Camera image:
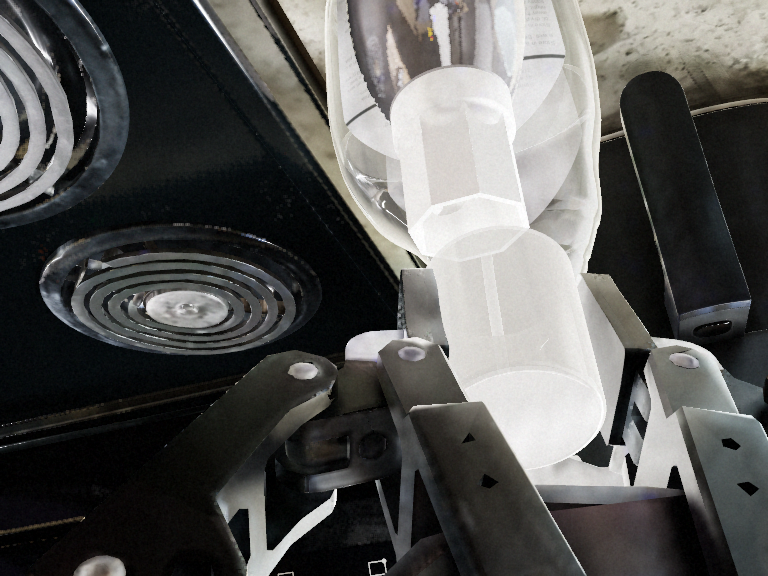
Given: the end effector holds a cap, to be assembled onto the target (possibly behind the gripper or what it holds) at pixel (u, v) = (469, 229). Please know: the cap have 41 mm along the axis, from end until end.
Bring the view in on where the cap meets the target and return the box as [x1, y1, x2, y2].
[280, 110, 720, 550]
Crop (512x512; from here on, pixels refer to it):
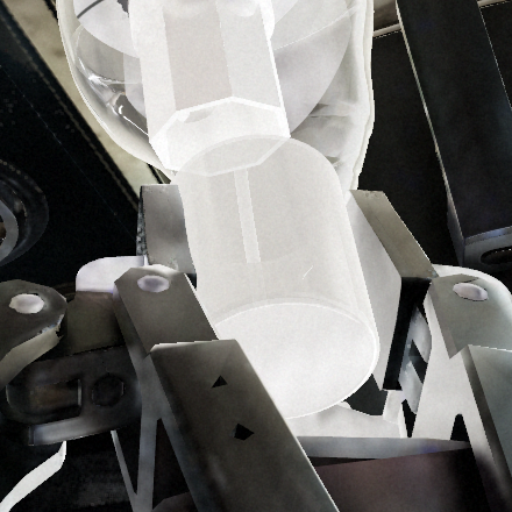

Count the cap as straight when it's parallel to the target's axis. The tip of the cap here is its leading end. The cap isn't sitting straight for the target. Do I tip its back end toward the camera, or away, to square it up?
Away

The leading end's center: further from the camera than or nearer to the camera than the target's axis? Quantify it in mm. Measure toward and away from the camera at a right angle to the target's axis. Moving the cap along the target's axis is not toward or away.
Further, 2.2 mm

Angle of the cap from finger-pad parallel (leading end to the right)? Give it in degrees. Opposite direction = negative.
0

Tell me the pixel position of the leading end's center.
[252, 204]

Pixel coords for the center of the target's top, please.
[220, 139]

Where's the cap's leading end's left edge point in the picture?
[165, 219]

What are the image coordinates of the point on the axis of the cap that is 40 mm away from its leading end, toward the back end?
[280, 360]

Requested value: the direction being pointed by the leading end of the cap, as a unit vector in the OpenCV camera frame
[-0.01, -0.66, 0.75]

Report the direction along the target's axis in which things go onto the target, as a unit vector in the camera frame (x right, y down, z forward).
[-0.08, -0.87, 0.48]

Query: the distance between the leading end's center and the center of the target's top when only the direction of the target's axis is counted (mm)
15.6 mm

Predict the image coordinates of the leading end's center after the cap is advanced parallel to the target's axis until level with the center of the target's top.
[240, 141]

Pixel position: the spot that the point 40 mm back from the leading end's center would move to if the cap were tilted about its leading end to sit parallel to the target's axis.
[286, 396]
